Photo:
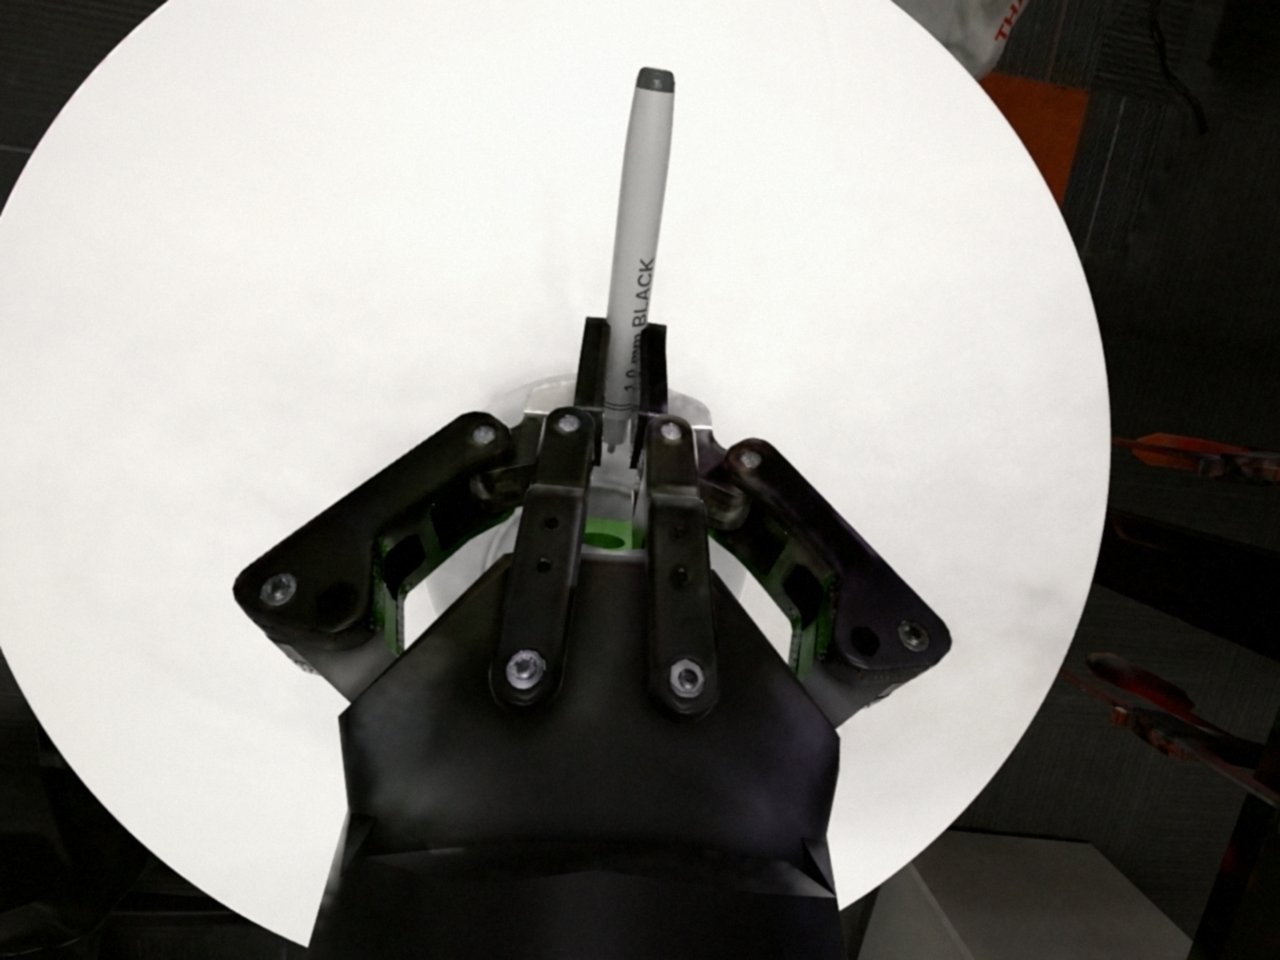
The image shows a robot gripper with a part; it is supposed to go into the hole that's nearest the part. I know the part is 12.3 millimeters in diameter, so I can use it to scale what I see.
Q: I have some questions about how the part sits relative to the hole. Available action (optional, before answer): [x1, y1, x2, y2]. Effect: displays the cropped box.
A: [490, 320, 750, 580]
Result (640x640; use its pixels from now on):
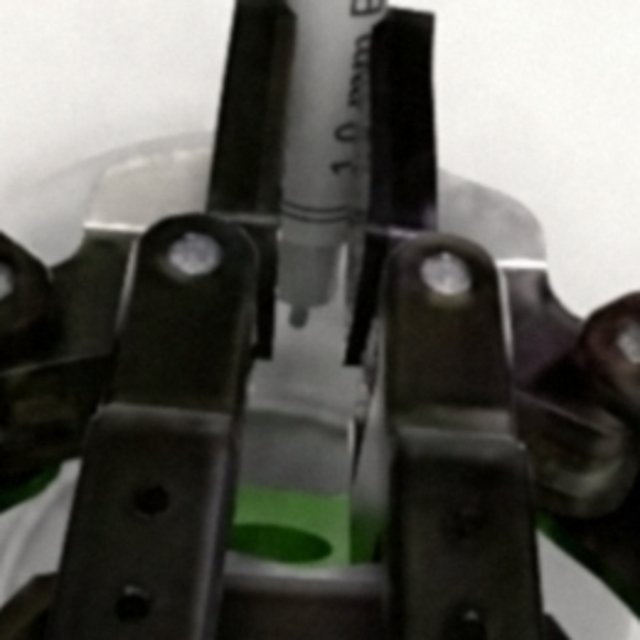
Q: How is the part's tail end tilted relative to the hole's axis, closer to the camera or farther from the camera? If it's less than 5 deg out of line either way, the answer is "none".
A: Closer
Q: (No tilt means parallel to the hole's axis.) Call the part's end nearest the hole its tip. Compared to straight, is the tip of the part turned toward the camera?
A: No
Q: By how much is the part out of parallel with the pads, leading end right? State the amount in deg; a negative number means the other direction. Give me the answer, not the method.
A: 0
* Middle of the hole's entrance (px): (271,542)
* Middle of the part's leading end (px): (297,327)
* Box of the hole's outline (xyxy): [208, 523, 333, 563]
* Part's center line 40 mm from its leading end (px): (331,47)
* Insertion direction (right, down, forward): [-0.13, 0.97, 0.19]
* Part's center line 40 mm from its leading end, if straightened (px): (335,18)
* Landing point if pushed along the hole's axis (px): (271,542)
